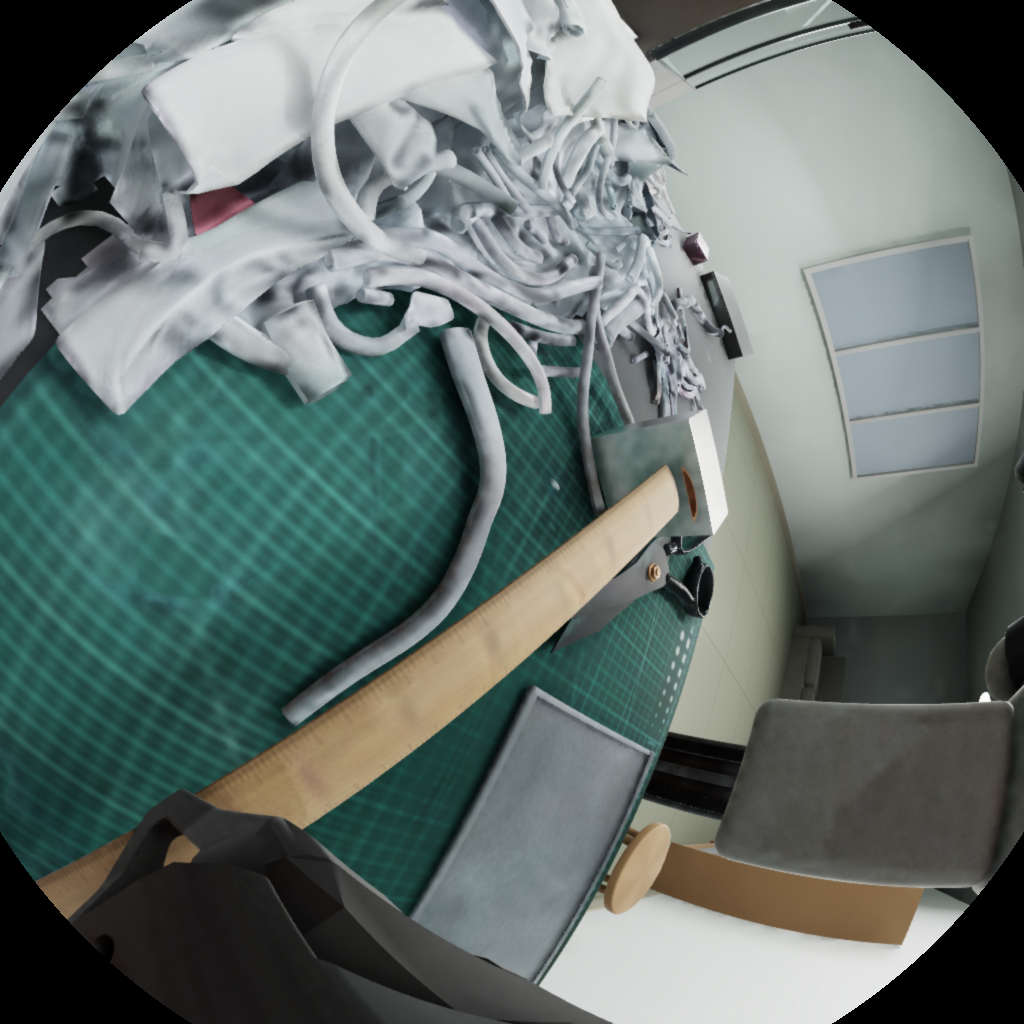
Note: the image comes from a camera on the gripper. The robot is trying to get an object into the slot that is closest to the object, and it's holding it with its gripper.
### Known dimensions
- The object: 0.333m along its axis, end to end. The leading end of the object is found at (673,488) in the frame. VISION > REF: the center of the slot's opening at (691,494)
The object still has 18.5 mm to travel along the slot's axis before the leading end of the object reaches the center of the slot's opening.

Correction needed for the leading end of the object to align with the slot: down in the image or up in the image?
Down
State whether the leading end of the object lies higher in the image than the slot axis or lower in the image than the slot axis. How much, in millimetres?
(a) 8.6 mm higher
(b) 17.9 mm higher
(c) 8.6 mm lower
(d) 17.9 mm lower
a
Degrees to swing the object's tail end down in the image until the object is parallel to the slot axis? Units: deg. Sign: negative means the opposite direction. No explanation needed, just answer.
-3.4
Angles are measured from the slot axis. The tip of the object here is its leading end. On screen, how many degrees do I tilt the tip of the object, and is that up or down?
3.4°, down
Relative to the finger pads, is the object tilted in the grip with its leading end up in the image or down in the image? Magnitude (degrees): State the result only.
0.7 deg down
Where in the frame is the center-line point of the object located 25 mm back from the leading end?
(653,507)
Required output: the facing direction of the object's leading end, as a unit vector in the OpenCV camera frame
[0.68, -0.41, 0.60]
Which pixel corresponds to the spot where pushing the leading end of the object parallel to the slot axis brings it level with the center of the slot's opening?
(685,477)
